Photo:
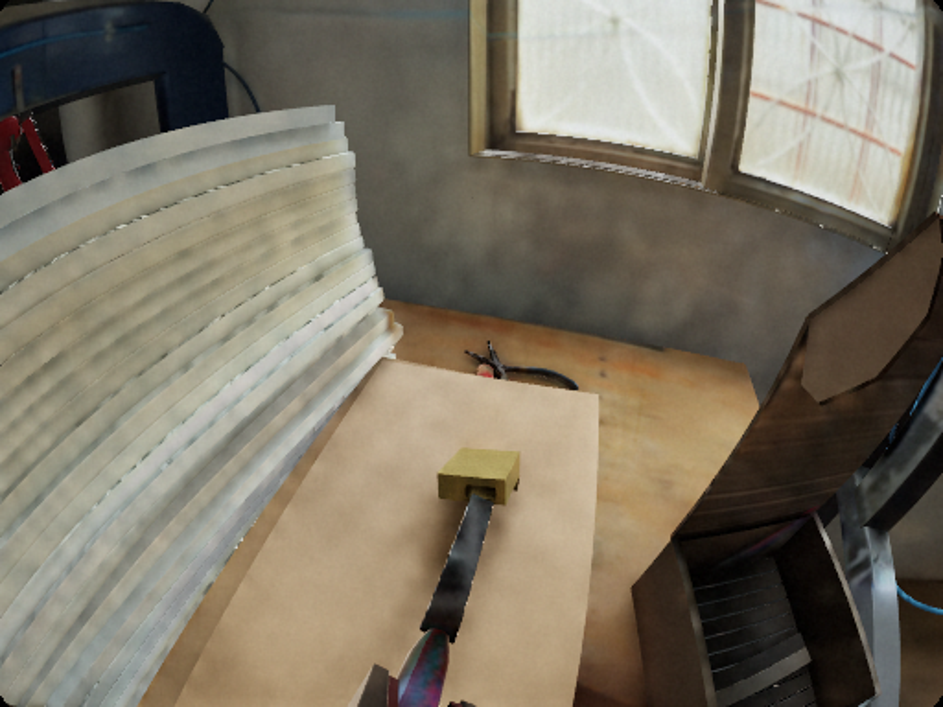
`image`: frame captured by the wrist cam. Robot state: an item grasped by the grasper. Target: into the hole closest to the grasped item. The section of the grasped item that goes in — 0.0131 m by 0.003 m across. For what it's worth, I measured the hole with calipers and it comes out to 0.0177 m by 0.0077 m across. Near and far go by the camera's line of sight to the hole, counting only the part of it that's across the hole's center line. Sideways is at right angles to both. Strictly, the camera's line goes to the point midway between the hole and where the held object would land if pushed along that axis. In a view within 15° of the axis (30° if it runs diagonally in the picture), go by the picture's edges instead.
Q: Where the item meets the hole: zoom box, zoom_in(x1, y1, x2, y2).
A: zoom_in(400, 400, 590, 590)
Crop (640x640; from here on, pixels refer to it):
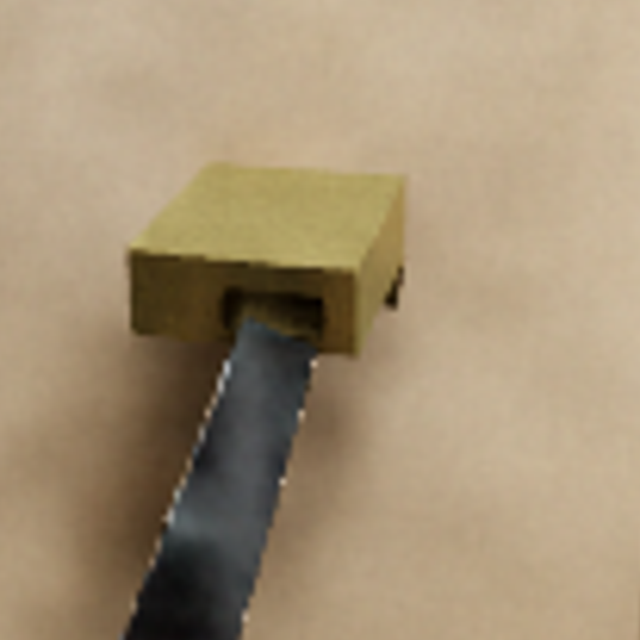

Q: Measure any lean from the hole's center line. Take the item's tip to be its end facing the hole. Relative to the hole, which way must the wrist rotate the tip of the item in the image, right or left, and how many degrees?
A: Right, 7 degrees

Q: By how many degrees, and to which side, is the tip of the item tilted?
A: 7° to the left

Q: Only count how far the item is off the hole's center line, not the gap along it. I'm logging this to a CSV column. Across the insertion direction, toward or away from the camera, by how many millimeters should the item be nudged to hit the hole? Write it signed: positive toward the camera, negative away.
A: 3

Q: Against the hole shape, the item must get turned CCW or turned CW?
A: CCW

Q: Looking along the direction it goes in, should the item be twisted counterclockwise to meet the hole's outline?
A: Yes.

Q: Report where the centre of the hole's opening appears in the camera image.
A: (272, 313)

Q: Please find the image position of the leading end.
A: (279, 338)

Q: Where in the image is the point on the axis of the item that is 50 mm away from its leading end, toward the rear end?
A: (223, 516)

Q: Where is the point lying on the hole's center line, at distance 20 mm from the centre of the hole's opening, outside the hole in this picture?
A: (236, 368)

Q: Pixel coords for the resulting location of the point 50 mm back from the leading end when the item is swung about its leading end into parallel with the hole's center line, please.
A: (178, 501)

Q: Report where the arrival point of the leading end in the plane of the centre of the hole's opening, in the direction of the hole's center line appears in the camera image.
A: (280, 335)
